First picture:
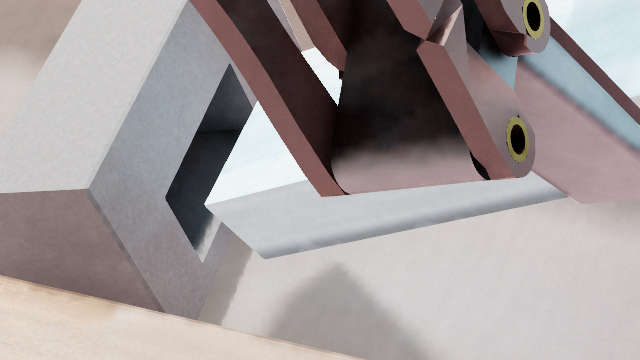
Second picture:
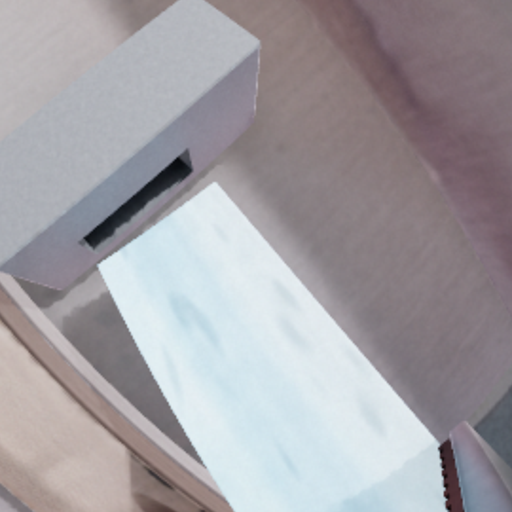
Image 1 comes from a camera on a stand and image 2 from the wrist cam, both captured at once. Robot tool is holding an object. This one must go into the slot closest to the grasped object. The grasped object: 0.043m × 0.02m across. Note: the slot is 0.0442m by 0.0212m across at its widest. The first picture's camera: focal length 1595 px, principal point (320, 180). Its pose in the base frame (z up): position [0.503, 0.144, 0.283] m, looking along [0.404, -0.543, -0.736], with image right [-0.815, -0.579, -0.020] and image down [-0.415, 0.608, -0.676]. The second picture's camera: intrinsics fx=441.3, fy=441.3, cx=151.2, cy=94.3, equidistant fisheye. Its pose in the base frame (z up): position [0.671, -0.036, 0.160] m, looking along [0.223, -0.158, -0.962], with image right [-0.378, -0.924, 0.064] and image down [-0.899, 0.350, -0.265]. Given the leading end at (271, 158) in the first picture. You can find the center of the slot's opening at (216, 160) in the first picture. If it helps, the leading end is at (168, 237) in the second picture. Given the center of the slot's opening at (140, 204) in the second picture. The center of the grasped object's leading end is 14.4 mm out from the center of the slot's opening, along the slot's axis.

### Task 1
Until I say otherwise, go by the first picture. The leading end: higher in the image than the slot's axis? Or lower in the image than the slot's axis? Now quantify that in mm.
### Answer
Lower, 0.1 mm
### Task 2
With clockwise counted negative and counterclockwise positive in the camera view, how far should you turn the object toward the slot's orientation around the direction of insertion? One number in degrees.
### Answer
-4.0°
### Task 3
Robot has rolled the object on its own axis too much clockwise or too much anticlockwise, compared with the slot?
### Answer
anticlockwise
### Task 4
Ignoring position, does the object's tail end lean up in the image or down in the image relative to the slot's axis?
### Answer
Up
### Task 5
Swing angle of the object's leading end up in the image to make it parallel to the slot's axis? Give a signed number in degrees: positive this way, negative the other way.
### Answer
8.1
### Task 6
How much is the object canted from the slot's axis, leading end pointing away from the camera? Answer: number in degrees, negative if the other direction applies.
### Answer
20.2
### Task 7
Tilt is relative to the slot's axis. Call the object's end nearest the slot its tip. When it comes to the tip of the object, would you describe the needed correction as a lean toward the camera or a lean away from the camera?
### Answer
Toward
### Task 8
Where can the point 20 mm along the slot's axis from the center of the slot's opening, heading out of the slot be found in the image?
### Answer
(294, 156)
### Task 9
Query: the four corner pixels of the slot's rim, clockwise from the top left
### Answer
(229, 62), (262, 127), (202, 263), (164, 197)
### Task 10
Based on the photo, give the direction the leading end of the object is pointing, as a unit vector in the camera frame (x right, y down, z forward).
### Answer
[-0.68, 0.17, 0.72]
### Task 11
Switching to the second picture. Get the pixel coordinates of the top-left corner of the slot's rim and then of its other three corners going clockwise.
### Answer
(77, 242), (188, 147), (193, 171), (96, 254)
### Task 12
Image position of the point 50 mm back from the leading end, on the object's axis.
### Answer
(258, 370)
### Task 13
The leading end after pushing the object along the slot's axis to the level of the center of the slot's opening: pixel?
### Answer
(138, 205)
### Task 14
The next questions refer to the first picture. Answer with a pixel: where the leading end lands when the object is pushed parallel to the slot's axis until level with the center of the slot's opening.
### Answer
(215, 161)
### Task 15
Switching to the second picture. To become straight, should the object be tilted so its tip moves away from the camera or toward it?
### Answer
It should be tilted so its tip moves toward the camera.
